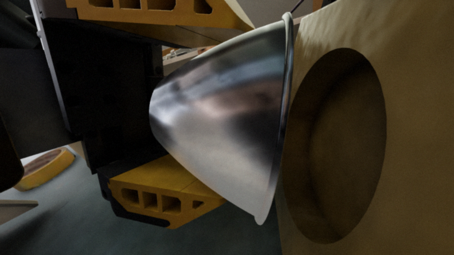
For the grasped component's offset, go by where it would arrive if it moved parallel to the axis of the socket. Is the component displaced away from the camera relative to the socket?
No

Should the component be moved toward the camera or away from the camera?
away from the camera

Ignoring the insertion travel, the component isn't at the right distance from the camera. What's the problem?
It's too close to the camera.

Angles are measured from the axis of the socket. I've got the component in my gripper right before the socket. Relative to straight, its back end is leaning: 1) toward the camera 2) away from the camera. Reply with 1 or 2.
2

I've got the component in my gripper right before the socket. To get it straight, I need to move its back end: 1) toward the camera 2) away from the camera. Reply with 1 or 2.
1

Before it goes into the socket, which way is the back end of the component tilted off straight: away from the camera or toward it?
The back end is tilted 4° away from the camera.

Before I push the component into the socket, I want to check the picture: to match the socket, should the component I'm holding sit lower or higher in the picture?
lower
